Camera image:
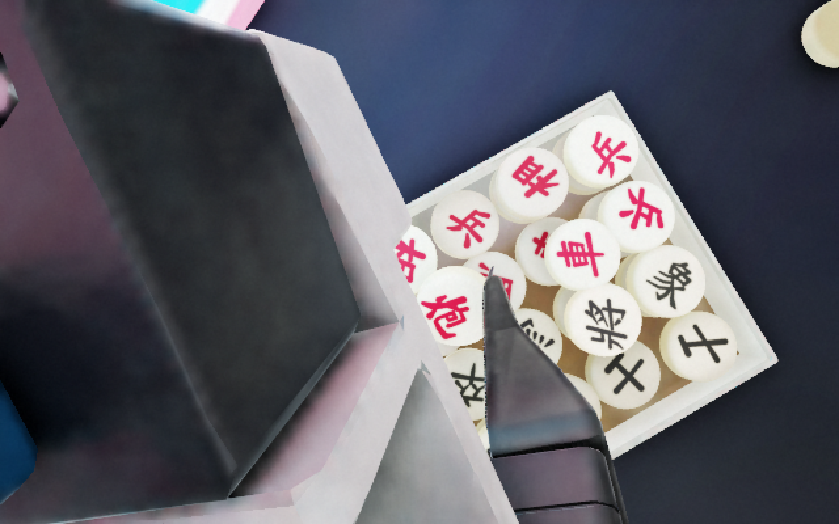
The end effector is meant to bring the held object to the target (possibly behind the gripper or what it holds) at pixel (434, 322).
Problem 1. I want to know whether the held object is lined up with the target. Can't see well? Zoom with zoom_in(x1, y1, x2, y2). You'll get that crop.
zoom_in(330, 210, 540, 420)
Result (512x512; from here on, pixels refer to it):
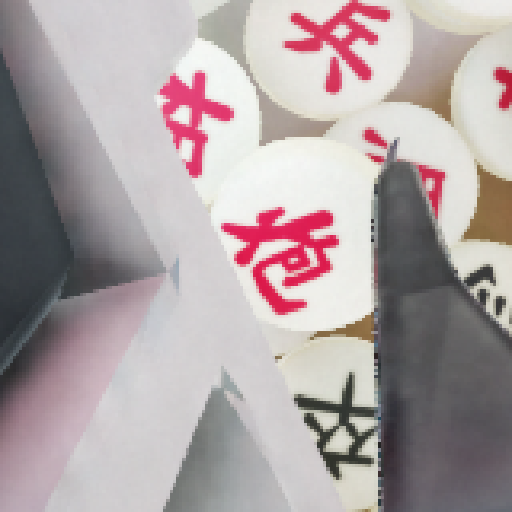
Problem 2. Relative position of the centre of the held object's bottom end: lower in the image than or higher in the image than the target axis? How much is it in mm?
Higher, 8.3 mm
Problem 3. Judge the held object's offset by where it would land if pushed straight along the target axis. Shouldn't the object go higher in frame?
No
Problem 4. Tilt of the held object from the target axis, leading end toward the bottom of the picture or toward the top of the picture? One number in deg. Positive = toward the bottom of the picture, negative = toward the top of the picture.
-25
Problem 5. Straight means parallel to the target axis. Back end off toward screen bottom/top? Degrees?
Toward screen bottom, 25°
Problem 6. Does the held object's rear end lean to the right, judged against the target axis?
No
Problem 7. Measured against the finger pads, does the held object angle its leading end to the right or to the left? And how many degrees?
0°
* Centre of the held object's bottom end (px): (310, 220)
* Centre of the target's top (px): (254, 274)
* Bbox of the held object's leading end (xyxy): [217, 133, 404, 303]
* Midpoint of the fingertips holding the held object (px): (298, 224)
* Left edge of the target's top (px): (169, 274)
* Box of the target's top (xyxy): [170, 192, 338, 357]
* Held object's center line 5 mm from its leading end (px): (306, 236)
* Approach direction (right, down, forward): [0.01, 0.08, 1.00]
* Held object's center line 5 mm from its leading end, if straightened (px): (312, 220)
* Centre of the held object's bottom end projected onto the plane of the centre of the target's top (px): (301, 221)
